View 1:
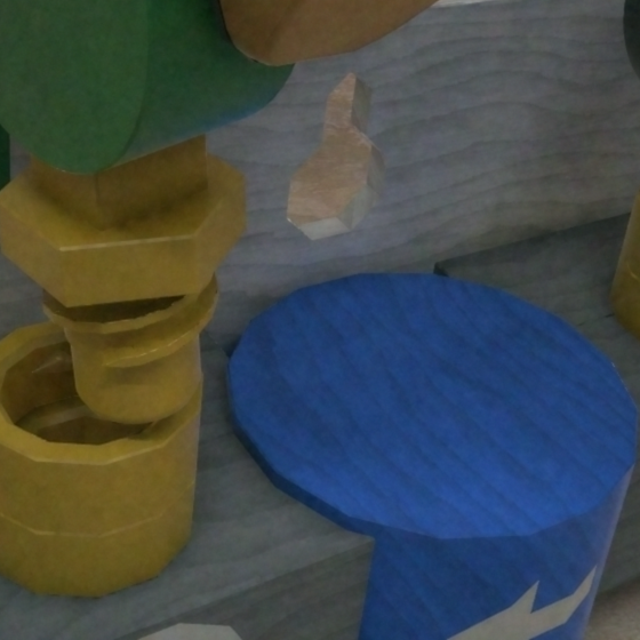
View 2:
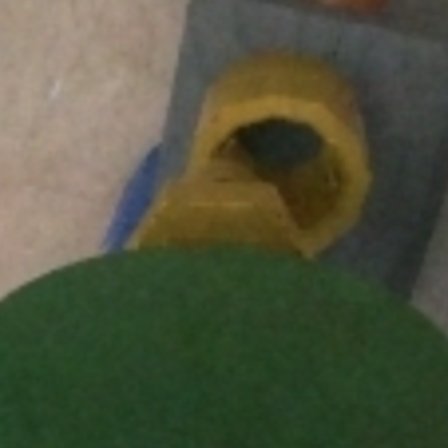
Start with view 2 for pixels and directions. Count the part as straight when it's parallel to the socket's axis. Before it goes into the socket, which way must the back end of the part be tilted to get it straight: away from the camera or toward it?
The back end must be tilted 5.2° away from the camera.

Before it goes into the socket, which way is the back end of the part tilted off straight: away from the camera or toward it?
The back end is tilted 5.2° toward the camera.

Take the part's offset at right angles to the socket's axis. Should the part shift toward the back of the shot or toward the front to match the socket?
Toward the front

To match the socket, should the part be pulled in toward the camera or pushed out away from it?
Pulled in

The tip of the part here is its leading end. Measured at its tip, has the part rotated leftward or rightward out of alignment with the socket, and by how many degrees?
Leftward, 3.3°

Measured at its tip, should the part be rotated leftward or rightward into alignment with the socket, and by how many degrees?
Rightward, 3.3°

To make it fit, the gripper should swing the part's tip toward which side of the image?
Right

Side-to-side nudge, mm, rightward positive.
8.4 mm

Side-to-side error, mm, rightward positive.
-8.4 mm
